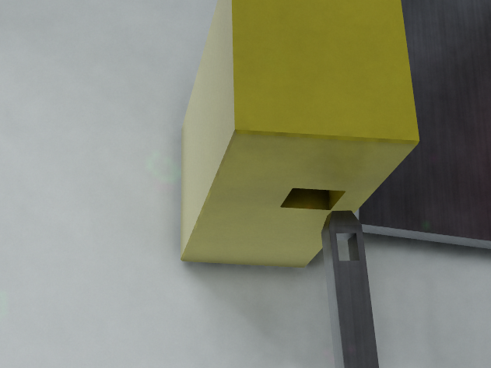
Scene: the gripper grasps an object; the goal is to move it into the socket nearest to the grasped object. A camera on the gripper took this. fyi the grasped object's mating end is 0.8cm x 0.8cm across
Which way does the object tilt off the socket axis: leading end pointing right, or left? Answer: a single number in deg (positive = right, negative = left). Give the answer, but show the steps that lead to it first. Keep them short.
Leading end at (339, 212)
30 mm back along its center line: (353, 337)
If it were straight, that would be at (349, 335)
The difference has a component of 4.1 px right
At about 4.47 px/mm, that's 4.1 / 4.47 = 0.9 mm
Its rear end leans asin(0.9 / 30) = 2° that way, so its leading end points left
Answer: -2
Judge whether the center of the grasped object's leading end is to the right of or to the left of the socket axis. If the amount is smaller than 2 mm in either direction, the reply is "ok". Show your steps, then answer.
Leading end at (339, 212), socket at (312, 199)
Gap along the axis ≈ 5.7 mm
Pushed straight in, it lands at (337, 191)
Its miss has a component of 25.9 px right
Scale that way ≈ 4.08 px/mm
Offset = 25.9 / 4.08 = 6.3 mm
Answer: right
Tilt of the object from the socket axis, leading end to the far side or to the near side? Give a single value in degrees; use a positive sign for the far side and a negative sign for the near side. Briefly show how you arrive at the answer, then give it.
If it were straight, the object would be seen about 70° from end-on
It's seen about 77° from end-on
Its rear end leans 77 - 70 = 7° to the far side, so its leading end points to the near side
Answer: -7
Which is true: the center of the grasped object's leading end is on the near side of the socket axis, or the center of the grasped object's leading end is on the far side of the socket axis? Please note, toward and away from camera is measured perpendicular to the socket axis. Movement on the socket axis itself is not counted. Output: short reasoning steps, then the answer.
Leading end at (339, 212), socket at (312, 199)
Gap along the axis ≈ 5.7 mm
Pushed straight in, it lands at (337, 191)
Its miss has a component of 6.6 px to the near side
Scale that way ≈ 1.47 px/mm
Offset = 6.6 / 1.47 = 4.5 mm
Answer: near side
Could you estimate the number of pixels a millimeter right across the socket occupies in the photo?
4.0
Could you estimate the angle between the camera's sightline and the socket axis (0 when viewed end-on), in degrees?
69
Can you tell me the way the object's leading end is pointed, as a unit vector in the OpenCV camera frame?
[-0.02, -0.95, 0.32]
